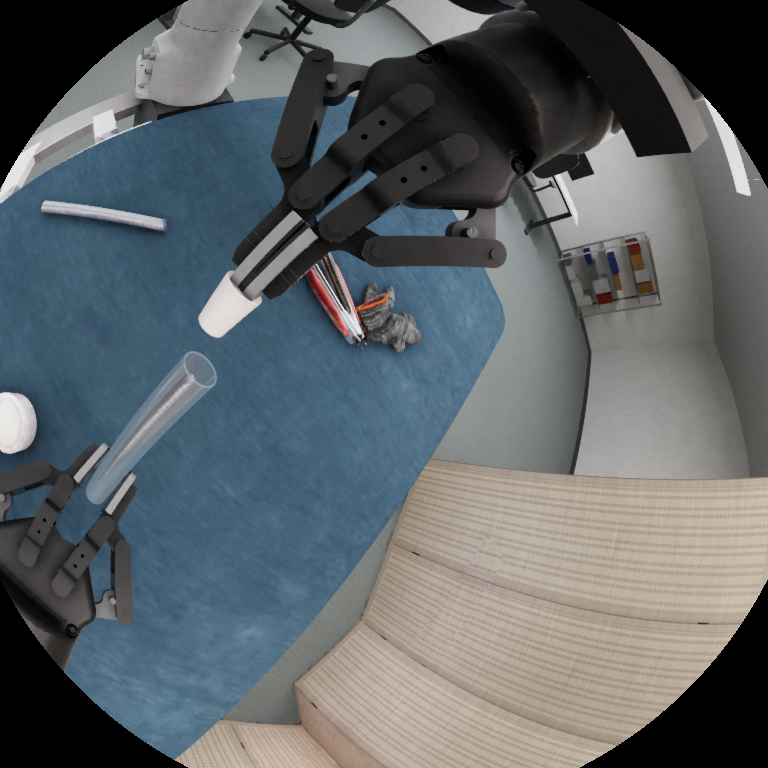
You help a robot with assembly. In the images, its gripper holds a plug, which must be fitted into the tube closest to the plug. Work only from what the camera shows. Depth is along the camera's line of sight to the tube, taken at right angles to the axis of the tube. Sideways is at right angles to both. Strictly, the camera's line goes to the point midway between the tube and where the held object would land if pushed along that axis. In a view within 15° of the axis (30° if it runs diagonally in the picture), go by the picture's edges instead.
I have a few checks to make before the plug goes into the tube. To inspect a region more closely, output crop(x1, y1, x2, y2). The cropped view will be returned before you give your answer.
crop(140, 310, 280, 450)
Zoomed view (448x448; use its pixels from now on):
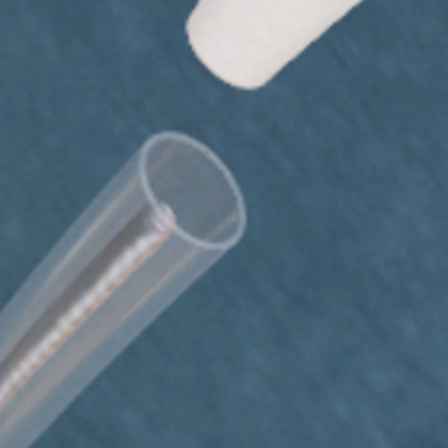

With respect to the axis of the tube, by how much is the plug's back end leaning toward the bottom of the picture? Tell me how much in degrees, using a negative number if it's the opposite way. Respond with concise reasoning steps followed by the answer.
Leading end at (225, 52)
10 mm back along its center line: (265, 4)
If it were straight, that would be at (268, 9)
The difference has a component of 5.8 px toward the top of the picture
At about 6.76 px/mm, that's 5.8 / 6.76 = 0.9 mm
Its back end leans asin(0.9 / 10) = 5° that way, so its leading end points toward the bottom of the picture
Final answer: -5
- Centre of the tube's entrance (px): (195, 187)
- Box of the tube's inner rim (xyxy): [147, 137, 241, 240]
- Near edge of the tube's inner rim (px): (170, 217)
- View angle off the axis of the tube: 53°
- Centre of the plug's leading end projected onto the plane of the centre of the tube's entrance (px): (160, 119)
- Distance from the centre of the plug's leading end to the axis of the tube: 12.6 mm
